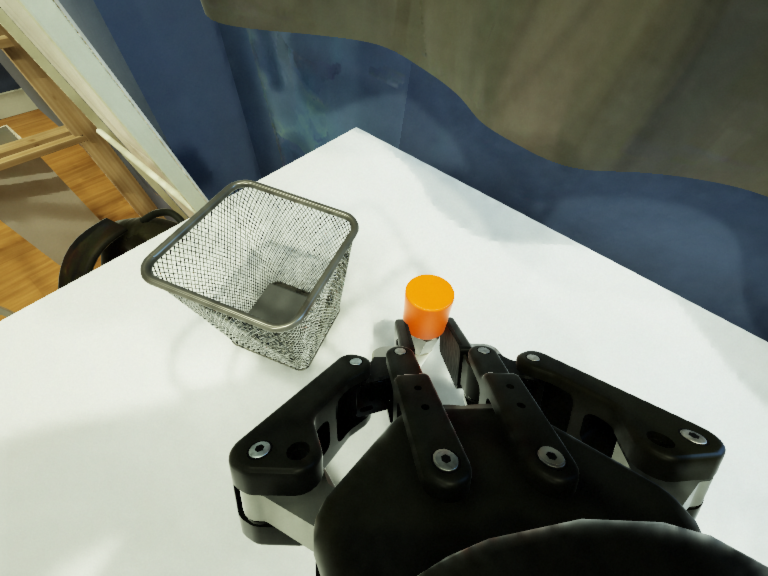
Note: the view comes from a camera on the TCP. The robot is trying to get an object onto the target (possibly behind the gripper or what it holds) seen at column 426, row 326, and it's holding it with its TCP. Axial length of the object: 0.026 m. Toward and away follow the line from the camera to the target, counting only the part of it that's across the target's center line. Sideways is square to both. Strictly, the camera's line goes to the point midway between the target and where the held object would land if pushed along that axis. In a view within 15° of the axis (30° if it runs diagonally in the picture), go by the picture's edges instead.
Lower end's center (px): (424, 321)
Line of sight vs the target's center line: 29 degrees
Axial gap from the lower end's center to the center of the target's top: 4.9 mm
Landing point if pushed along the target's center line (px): (422, 325)
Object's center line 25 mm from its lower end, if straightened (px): (435, 298)
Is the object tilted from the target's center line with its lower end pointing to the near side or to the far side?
Near side
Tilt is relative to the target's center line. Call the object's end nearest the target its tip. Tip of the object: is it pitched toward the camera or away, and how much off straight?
Toward, 5°
